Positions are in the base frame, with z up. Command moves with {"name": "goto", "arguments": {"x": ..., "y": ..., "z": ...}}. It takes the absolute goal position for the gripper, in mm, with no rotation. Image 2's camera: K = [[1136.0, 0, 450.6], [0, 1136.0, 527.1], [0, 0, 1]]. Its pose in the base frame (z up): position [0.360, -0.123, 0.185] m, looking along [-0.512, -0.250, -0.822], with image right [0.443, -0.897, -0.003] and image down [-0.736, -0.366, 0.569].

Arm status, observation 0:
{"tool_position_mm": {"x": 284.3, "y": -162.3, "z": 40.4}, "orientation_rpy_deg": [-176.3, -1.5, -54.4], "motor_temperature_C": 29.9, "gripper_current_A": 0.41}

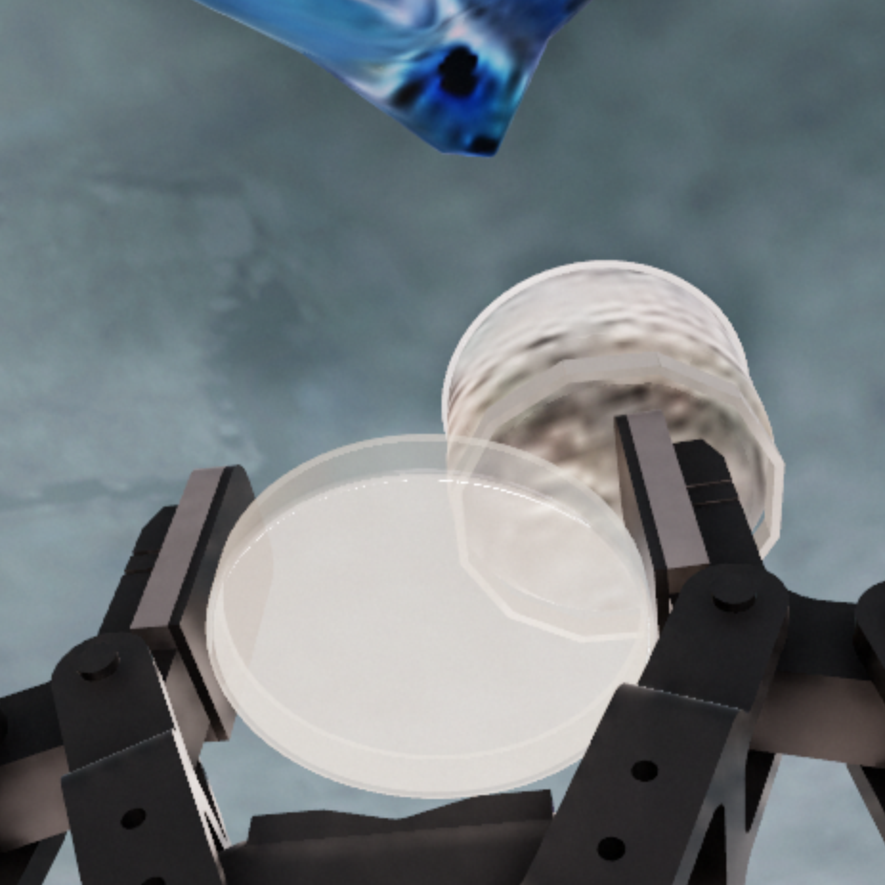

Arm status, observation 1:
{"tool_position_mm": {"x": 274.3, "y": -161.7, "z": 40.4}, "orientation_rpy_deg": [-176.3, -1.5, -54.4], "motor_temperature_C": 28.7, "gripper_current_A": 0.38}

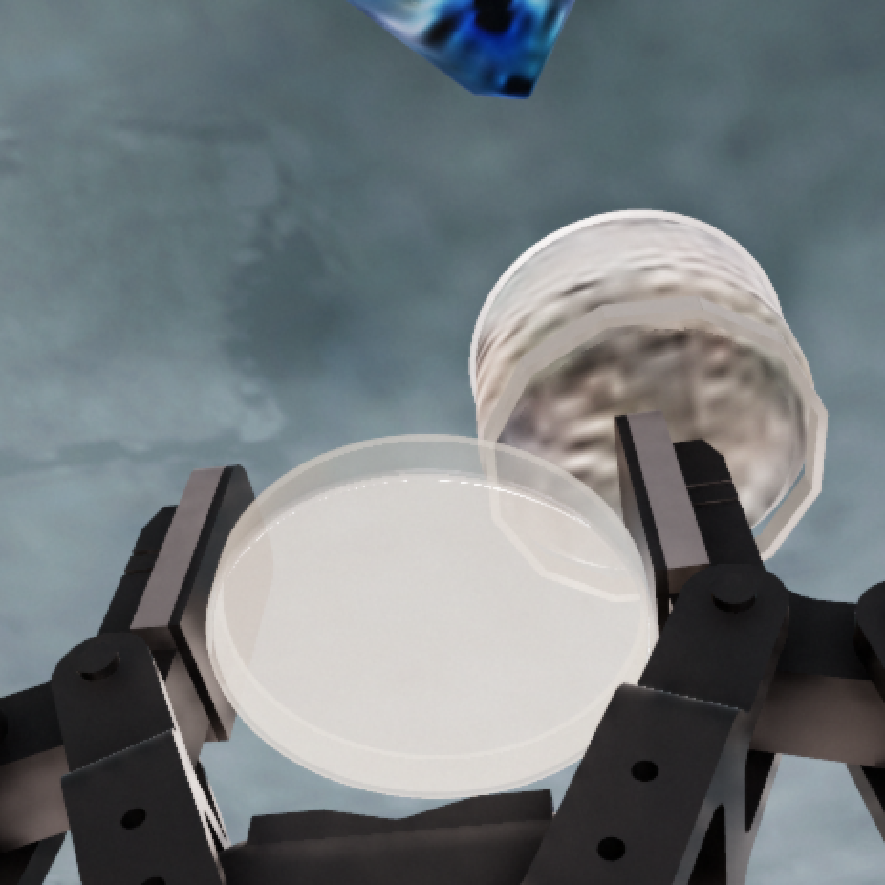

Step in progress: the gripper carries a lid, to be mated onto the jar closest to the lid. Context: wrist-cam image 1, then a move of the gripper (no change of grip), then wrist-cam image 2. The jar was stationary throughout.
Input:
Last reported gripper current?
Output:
0.38 A

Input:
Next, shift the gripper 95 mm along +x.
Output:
{"name": "goto", "arguments": {"x": 369.3, "y": -161.7, "z": 40.4}}

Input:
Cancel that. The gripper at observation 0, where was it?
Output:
{"x": 284.3, "y": -162.3, "z": 40.4}
